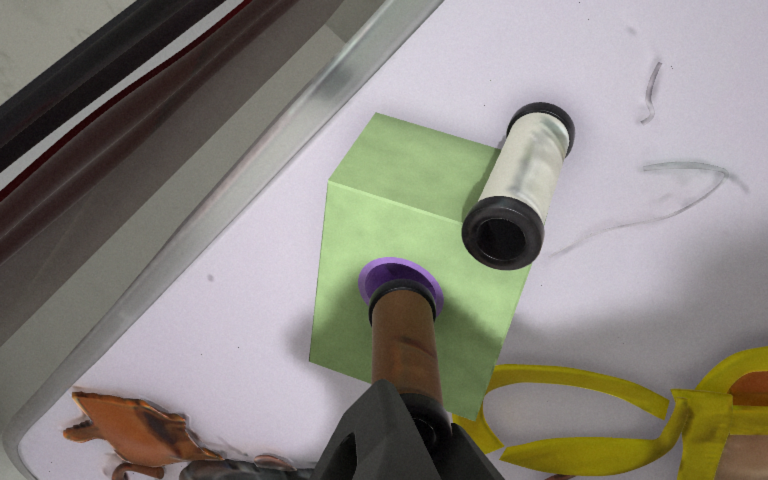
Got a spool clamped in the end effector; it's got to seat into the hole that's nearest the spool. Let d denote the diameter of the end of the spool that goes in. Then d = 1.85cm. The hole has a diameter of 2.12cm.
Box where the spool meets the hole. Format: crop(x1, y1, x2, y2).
crop(250, 180, 550, 480)
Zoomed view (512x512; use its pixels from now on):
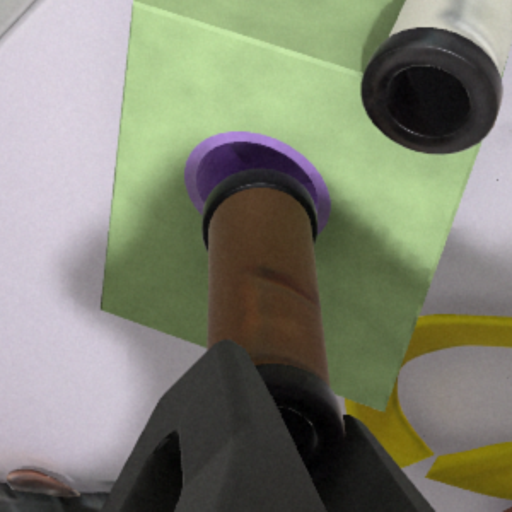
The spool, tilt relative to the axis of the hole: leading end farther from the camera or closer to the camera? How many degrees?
farther, 19 deg
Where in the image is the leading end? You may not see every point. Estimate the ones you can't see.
[259, 217]
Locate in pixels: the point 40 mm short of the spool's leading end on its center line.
[269, 366]
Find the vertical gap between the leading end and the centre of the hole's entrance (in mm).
5.3 mm
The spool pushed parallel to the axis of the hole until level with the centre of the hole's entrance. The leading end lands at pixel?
[268, 196]
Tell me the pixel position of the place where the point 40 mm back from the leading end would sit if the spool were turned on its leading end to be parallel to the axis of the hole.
[172, 405]
